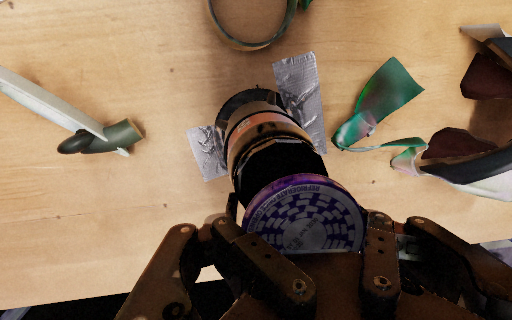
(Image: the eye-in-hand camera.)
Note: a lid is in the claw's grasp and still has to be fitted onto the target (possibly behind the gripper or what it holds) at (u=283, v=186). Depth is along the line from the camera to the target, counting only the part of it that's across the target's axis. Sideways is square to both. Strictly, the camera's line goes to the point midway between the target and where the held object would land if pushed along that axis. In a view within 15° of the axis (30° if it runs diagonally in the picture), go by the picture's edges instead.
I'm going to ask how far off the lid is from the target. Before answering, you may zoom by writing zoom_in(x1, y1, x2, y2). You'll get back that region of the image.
zoom_in(170, 110, 380, 320)
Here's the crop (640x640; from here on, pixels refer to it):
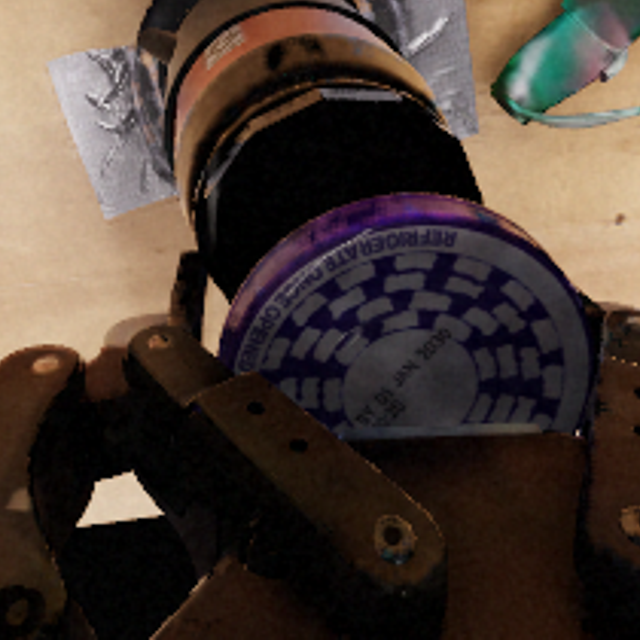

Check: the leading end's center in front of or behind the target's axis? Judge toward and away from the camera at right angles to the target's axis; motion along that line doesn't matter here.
behind

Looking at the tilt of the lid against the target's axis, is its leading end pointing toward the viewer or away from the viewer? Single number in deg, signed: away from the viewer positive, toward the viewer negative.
6

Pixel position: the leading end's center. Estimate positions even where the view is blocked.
(397, 362)

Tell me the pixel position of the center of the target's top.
(345, 233)

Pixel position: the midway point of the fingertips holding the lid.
(347, 270)

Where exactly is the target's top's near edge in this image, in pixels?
(290, 111)

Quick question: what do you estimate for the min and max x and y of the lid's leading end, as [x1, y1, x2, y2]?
[217, 192, 575, 508]

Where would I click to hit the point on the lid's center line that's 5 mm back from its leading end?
(405, 379)

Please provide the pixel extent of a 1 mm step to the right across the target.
4.8

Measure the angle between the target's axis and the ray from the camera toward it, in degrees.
32

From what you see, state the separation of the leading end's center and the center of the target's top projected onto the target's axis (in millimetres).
23

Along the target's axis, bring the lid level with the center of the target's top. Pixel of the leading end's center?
(366, 292)

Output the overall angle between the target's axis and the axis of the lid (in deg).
6
